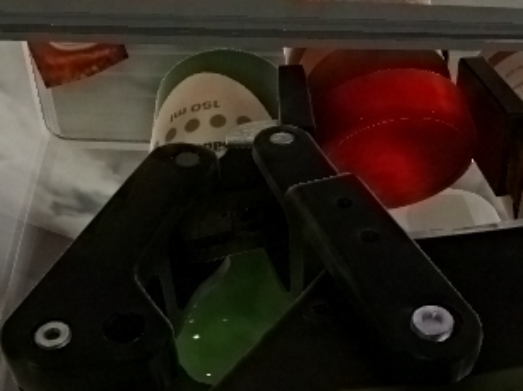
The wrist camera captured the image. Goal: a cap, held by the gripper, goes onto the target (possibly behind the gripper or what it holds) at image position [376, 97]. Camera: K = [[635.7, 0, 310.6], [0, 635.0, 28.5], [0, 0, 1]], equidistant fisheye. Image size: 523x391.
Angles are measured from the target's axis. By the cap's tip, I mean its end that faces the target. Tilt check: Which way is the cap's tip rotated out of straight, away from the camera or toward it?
The tip is rotated 7° toward the camera.
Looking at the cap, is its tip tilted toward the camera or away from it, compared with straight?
toward
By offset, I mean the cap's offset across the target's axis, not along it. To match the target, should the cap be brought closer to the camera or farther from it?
Closer
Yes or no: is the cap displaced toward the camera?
No
